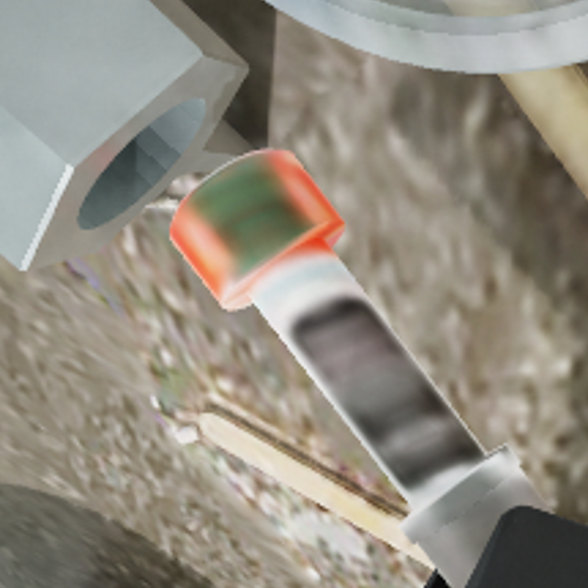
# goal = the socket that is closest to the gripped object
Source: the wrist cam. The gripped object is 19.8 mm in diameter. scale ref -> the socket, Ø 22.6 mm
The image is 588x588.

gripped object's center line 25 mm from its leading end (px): [341, 338]
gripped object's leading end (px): [227, 190]
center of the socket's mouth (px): [143, 165]
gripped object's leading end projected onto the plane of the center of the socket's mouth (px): [175, 142]
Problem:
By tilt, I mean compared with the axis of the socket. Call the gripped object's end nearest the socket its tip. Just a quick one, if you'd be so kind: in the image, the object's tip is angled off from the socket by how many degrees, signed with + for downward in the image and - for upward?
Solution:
-10°
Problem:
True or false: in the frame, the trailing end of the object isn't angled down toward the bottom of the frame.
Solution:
False
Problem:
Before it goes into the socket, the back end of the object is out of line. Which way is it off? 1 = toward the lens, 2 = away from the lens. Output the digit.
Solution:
1
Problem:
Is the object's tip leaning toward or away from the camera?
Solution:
It's leaning away from the camera.
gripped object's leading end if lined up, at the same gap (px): [197, 213]
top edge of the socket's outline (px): [204, 101]
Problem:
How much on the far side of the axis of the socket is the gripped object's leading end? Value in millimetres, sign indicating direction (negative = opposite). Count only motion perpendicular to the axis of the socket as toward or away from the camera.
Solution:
3.7
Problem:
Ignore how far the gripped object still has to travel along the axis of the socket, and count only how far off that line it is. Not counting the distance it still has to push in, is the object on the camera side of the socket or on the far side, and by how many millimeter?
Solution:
On the far side, 3.7 mm.
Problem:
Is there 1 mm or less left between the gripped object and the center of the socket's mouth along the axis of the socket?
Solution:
no
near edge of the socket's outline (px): [122, 148]
